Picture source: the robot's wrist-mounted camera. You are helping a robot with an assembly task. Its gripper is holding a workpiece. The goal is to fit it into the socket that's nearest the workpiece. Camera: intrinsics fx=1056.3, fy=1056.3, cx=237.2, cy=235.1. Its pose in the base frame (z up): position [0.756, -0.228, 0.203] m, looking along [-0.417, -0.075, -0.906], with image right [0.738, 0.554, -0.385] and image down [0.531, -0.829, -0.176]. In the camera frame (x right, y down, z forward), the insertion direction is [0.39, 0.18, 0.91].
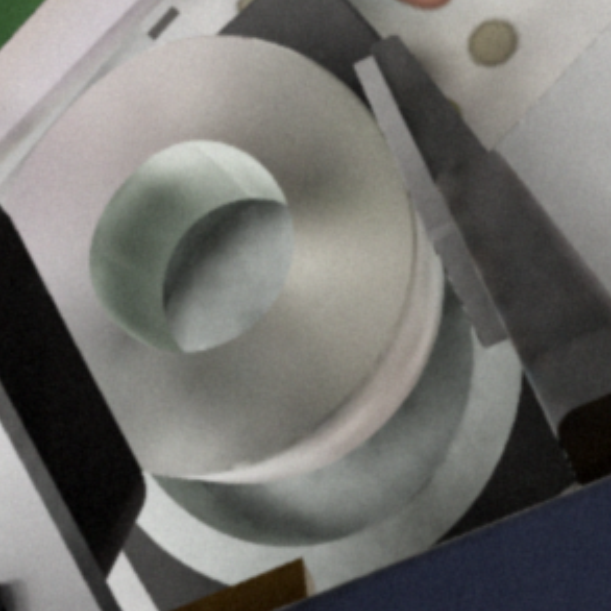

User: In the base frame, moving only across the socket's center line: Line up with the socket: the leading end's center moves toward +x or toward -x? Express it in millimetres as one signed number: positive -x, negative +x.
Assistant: -8.2

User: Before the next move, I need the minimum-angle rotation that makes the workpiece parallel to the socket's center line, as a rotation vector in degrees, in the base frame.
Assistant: [6, -1, 0]

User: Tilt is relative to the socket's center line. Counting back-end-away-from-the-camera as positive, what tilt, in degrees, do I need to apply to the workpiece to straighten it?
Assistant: 2.9 degrees

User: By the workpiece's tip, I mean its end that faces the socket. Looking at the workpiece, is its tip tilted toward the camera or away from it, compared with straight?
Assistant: away

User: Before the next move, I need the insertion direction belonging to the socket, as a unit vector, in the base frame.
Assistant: [0.00, 0.00, -1.00]

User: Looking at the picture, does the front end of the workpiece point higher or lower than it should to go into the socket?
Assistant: lower

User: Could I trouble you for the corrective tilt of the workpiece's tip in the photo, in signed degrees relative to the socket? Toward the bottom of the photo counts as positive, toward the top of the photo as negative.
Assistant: -5.5°

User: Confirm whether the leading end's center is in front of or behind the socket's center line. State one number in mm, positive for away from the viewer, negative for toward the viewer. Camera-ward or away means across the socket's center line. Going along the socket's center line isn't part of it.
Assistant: +5.5

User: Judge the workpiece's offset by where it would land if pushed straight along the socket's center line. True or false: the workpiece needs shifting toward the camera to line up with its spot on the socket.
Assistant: True

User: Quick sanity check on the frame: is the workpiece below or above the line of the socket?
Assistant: Above

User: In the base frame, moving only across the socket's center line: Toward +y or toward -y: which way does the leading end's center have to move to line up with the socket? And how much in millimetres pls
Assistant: 6.7 mm -y
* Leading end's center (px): (249, 286)
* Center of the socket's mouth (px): (281, 350)
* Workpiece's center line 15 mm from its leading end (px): (220, 266)
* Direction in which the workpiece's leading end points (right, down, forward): [0.31, 0.25, 0.92]
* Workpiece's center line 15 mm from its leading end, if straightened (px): (213, 274)
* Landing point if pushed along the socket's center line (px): (267, 293)
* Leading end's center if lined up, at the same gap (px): (263, 346)
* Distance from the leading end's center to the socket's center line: 10.6 mm
